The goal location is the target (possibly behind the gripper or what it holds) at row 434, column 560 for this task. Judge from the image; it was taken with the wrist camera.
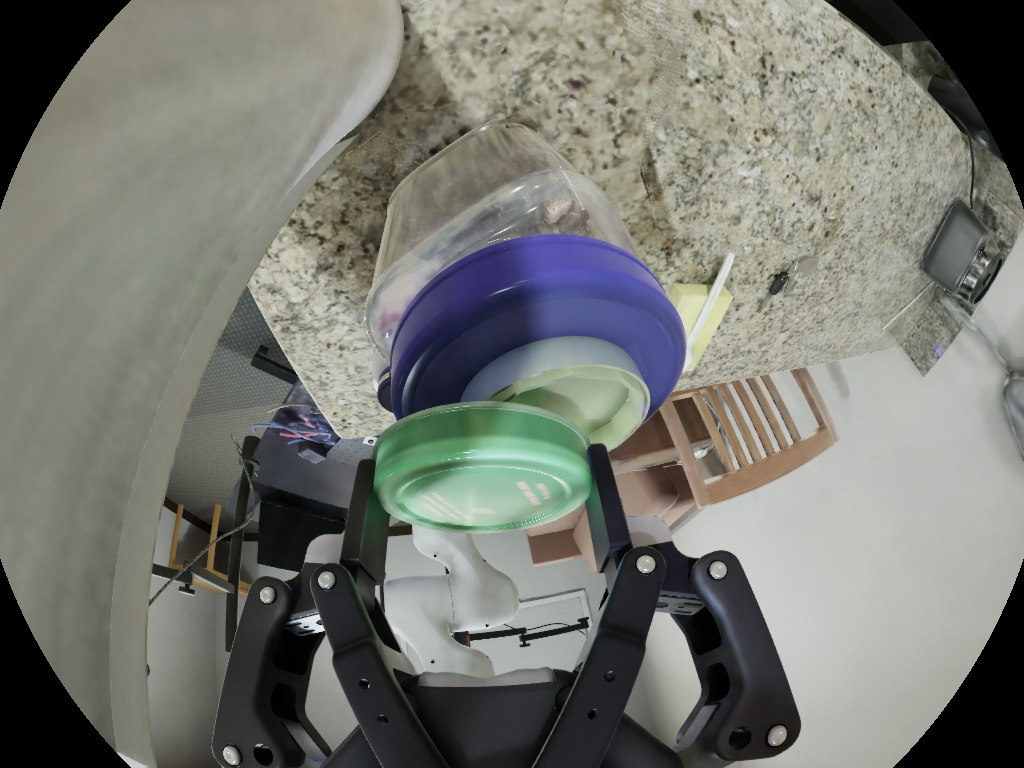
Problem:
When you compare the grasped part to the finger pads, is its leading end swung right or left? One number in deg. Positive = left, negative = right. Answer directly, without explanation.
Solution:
0
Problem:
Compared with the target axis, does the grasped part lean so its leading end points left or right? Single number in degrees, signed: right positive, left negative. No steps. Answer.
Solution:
6
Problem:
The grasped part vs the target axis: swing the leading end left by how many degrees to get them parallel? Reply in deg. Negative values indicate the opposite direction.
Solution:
6
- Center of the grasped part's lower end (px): [482, 464]
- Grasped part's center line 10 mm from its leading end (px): [483, 491]
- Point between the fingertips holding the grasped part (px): [482, 454]
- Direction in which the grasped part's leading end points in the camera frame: [-0.07, -0.78, 0.62]
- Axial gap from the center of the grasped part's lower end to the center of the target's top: 5.8 mm
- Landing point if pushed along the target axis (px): [480, 449]
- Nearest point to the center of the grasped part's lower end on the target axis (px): [564, 448]
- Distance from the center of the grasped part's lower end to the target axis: 28.2 mm
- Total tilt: 6 deg
